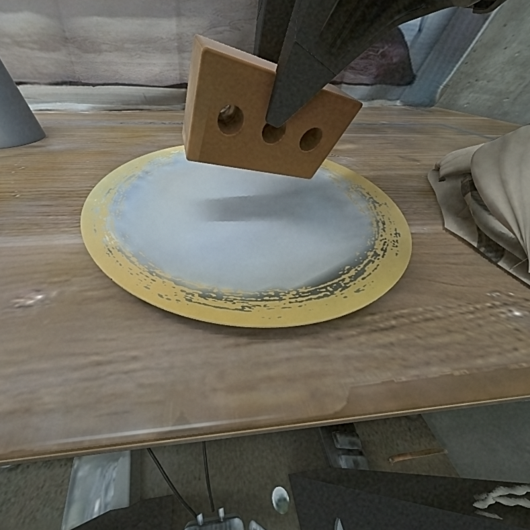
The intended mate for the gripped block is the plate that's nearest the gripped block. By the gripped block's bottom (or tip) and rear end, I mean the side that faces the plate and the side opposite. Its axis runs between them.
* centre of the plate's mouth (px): (241, 186)
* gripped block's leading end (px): (249, 158)
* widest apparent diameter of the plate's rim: 322 px
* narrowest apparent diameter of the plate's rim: 175 px
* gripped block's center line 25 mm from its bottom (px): (263, 124)
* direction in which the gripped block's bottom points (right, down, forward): [-0.28, 0.62, 0.73]
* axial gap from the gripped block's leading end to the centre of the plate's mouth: 29.9 mm
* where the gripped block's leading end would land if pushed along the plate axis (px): (245, 194)
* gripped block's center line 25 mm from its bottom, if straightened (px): (253, 121)

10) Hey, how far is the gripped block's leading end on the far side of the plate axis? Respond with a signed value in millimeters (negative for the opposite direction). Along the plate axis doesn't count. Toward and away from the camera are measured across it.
-13.1

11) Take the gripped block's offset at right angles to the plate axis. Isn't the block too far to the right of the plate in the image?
Yes

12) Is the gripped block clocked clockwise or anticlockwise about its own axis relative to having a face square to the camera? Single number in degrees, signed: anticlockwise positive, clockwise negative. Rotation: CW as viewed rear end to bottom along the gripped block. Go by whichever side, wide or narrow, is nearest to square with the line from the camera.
27

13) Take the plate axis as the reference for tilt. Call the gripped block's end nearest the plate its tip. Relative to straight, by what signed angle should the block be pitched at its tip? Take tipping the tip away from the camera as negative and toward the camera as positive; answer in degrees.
+5°

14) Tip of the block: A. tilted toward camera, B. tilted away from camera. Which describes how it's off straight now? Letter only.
B
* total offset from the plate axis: 13.7 mm
